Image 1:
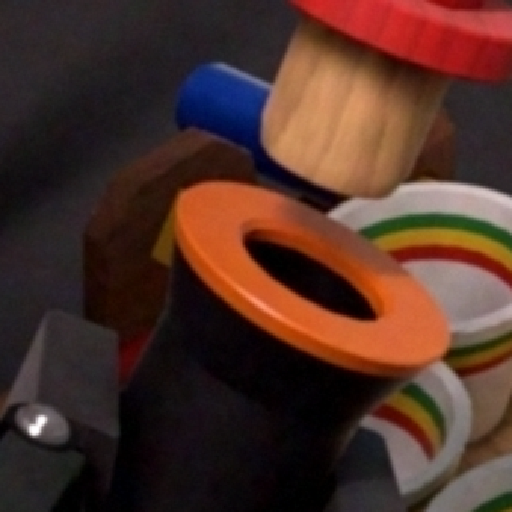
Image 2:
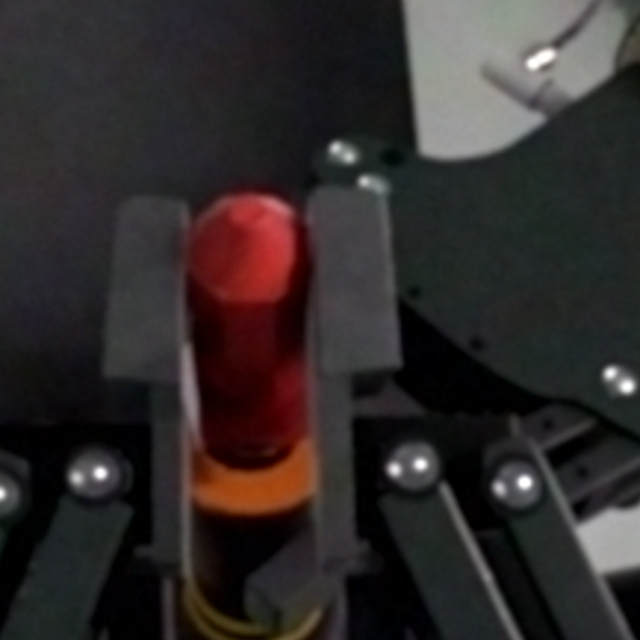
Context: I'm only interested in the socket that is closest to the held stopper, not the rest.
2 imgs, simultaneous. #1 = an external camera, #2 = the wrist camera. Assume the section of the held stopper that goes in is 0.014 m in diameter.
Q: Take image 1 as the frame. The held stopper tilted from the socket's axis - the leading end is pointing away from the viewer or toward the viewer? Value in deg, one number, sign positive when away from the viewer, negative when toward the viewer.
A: -2
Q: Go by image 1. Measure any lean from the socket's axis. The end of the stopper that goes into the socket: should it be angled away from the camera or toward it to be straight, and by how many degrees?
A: Away from the camera, 2°
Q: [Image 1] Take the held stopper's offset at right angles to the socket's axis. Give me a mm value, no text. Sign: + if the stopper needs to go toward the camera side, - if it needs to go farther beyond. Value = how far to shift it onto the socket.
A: 1
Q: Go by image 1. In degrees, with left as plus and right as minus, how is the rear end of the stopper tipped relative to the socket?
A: +6°
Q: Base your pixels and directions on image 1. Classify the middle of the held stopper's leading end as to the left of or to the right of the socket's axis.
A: Left
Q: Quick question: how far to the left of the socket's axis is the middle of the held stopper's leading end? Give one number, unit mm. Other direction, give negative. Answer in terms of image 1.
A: 4
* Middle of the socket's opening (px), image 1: (317, 268)
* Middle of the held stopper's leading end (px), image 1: (326, 168)
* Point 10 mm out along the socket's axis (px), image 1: (369, 175)
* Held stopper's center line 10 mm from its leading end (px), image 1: (369, 64)
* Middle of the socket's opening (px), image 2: (247, 426)
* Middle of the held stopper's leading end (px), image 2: (252, 416)
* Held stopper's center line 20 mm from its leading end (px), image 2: (250, 342)
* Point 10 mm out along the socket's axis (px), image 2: (245, 387)
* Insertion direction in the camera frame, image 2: [-0.10, 0.66, 0.74]
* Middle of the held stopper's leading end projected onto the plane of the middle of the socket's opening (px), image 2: (253, 448)
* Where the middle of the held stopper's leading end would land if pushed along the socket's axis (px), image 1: (283, 245)
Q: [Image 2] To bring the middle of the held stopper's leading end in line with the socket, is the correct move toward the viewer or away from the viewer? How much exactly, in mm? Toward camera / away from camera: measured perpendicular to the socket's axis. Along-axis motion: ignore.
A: Away, 4 mm
